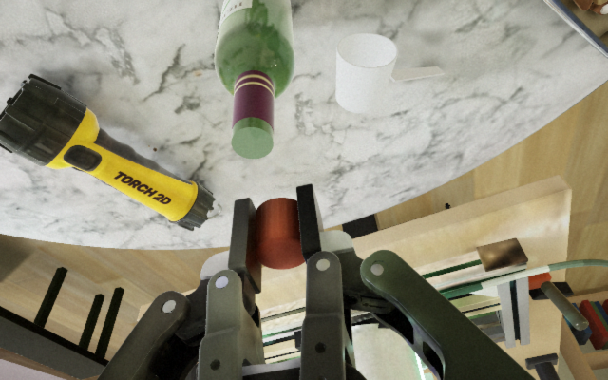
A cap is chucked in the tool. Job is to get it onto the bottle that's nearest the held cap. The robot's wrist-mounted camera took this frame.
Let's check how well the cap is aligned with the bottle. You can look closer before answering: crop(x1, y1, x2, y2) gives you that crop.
crop(140, 70, 380, 310)
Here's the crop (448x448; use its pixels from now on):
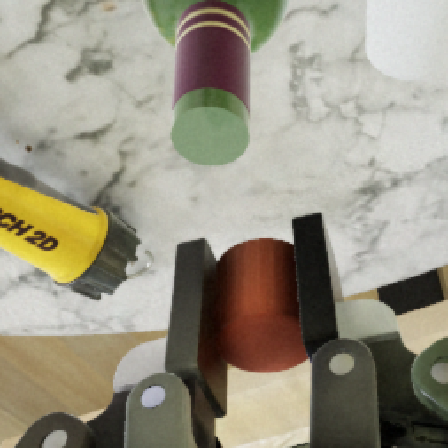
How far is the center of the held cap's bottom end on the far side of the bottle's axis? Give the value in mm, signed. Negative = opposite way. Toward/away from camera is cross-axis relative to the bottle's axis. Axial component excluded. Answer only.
13
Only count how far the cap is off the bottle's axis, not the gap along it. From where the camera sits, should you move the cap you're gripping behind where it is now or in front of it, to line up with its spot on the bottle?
In front
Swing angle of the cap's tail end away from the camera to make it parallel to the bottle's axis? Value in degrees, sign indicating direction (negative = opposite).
3
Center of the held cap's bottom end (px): (264, 271)
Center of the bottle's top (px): (210, 137)
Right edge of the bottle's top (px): (250, 138)
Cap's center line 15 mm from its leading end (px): (266, 320)
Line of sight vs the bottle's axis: 41 degrees
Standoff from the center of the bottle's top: 34 mm
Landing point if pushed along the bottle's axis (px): (260, 173)
